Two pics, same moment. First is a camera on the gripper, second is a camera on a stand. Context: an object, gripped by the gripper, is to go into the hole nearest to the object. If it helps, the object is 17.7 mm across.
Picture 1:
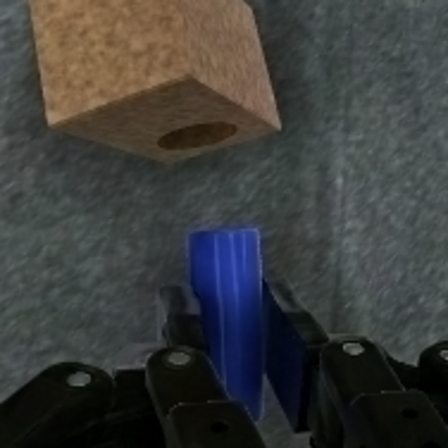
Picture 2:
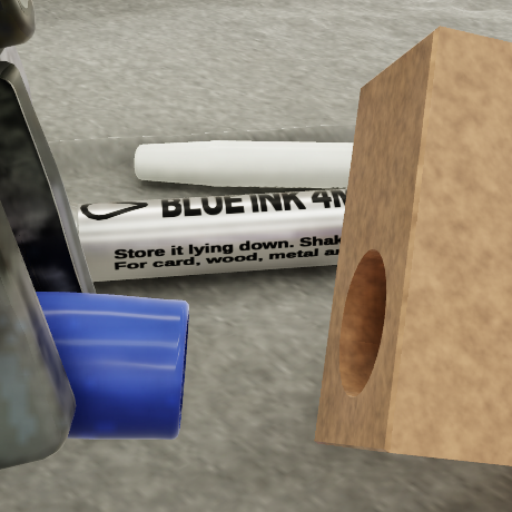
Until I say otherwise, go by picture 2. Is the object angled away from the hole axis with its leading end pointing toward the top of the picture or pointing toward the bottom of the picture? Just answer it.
Up

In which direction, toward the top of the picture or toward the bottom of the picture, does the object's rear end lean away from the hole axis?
Down

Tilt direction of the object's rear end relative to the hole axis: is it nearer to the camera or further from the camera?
Further

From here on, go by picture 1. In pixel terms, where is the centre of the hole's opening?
[197, 136]

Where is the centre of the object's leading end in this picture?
[222, 230]

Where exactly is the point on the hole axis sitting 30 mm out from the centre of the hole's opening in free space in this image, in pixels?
[222, 261]

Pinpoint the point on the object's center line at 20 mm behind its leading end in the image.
[226, 312]

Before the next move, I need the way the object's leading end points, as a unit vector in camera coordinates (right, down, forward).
[-0.05, -1.00, -0.02]

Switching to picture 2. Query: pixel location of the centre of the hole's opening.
[361, 322]

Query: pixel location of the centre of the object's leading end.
[184, 369]

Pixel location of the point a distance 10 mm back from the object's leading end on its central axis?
[101, 366]

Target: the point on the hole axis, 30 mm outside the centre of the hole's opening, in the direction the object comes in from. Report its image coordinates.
[129, 289]

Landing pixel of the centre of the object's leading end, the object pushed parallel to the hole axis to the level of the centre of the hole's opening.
[349, 390]

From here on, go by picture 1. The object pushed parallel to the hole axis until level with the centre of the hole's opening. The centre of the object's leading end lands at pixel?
[205, 144]

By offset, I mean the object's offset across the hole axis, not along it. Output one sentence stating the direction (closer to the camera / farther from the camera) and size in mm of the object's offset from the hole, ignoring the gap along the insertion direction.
The object is 8.8 mm farther from the camera.

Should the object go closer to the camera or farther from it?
Closer
